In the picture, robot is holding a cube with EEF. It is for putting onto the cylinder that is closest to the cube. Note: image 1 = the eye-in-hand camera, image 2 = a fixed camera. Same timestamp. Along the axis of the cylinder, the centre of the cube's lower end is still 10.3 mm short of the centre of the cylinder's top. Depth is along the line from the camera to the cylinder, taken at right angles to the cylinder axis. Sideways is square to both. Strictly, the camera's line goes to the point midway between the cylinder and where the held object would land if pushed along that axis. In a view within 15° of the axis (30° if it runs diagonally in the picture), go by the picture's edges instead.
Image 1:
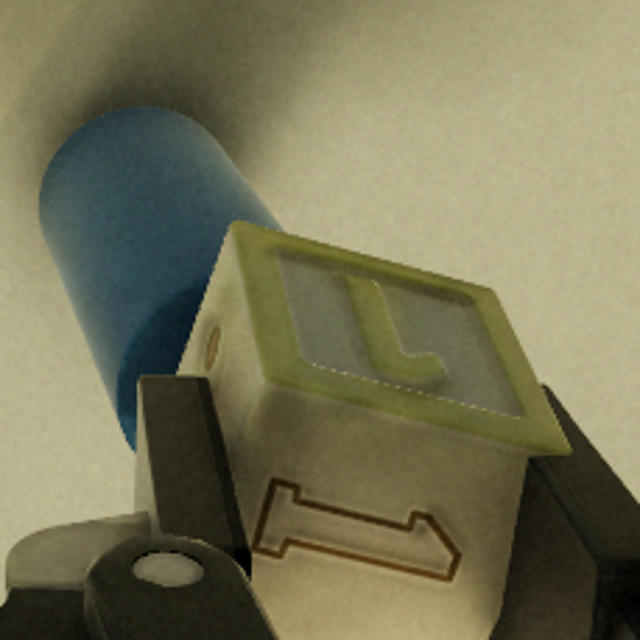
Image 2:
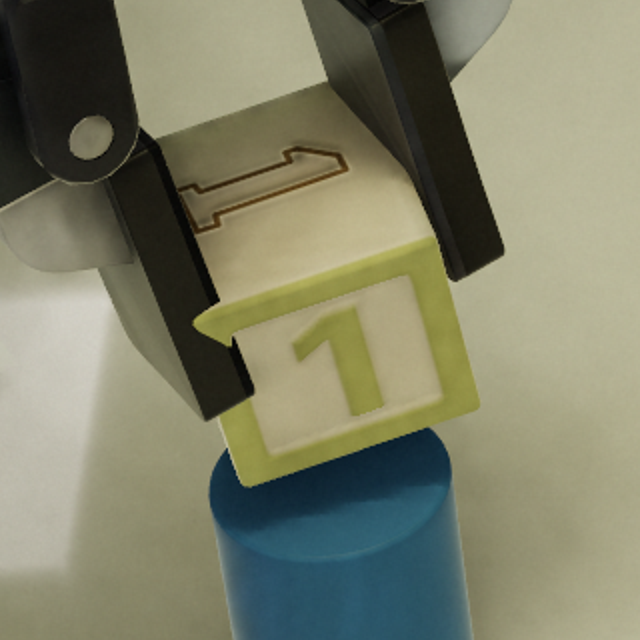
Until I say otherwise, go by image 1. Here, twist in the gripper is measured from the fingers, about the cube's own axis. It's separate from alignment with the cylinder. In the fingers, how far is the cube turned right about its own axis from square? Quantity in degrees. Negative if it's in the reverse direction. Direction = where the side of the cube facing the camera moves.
14

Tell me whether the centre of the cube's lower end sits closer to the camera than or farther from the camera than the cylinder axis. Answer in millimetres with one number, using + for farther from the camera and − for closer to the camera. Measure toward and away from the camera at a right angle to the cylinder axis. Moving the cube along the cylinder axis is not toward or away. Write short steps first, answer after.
Image 1: leading end at (317, 374), cylinder at (242, 388)
Image 2: leading end at (328, 364), cylinder at (328, 476)
Let g be the gap along the axis, d the offset away from image 1's camera, and s the offset to the right in image 1
s ≈ 7.7 mm
In image 1 it looks 2.5 mm out along the axis: 0.52 g + 0.85 d - 0.03 s = 2.5
In image 2 it looks 13.0 mm out along the axis: 0.76 g - 0.38 d + 0.53 s = 13.0
Solving: g = 10.2 mm, d = -3.0 mm
Answer: -3.0

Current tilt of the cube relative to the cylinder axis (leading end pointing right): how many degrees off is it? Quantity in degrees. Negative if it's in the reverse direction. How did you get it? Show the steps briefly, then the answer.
Leading end at (317, 374)
30 mm back along its center line: (368, 548)
If it were straight, that would be at (418, 526)
The difference has a component of 54.3 px left
At about 11.16 px/mm, that's 54.3 / 11.16 = 4.9 mm
Its back end leans asin(4.9 / 30) = 9° that way, so its leading end points right
Answer: 9

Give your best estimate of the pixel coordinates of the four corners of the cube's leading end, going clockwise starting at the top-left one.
(230, 215), (499, 282), (396, 519), (142, 461)

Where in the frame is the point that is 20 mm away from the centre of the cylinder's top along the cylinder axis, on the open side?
(294, 479)

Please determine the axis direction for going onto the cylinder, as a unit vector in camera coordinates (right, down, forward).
[-0.16, -0.34, 0.93]

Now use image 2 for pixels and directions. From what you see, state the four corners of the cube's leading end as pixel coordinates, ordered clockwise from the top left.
(178, 318), (409, 237), (484, 411), (245, 496)

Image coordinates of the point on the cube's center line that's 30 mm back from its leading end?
(275, 188)

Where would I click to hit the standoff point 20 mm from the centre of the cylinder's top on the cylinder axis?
(309, 346)

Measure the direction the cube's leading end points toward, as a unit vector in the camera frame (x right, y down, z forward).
[0.24, 0.65, 0.72]

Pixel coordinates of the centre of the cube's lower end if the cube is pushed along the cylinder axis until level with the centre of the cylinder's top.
(338, 430)

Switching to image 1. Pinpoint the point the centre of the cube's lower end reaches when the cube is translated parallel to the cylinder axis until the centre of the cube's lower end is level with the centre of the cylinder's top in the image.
(289, 332)

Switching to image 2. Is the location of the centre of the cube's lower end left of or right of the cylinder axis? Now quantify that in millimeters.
Right, 1.9 mm

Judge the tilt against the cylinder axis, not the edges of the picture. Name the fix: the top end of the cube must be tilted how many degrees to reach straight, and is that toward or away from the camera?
7 degrees away from the camera

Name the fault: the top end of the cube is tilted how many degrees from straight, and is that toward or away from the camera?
7 degrees toward the camera
